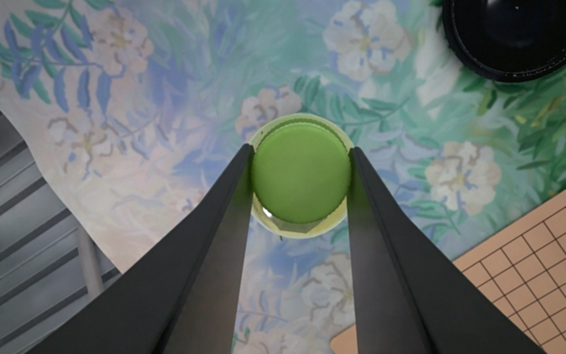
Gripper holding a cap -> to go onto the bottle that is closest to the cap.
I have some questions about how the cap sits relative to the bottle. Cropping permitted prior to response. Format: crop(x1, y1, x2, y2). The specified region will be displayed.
crop(140, 40, 380, 280)
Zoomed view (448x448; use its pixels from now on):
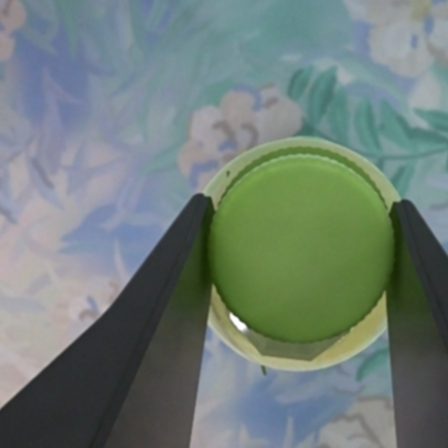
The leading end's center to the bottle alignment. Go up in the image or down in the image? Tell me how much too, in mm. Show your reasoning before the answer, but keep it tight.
Leading end at [301, 237], bottle at [293, 300]
Gap along the axis ≈ 11.5 mm
Pushed straight on, it lands at [301, 229]
Its miss has a component of 72.0 px up in the image
Scale that way ≈ 4.84 px/mm
Offset = 72.0 / 4.84 = 14.9 mm
Answer: Down, 14.9 mm
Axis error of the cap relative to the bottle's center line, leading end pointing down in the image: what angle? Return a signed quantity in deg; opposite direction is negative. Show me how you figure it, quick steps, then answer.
Leading end at [301, 237]
10 mm back along its center line: [300, 246]
If it were straight, that would be at [300, 245]
The difference has a component of 0.5 px down in the image
At about 5.84 px/mm, that's 0.5 / 5.84 = 0.1 mm
Its back end leans asin(0.1 / 10) = 1° that way, so its leading end points up in the image
Answer: -1
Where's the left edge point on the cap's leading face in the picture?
[211, 236]
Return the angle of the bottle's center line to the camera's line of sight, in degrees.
14 deg
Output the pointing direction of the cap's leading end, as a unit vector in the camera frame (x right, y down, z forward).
[0.05, -0.18, 0.98]
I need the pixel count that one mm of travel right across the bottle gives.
4.9
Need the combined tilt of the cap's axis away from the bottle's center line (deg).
1 deg
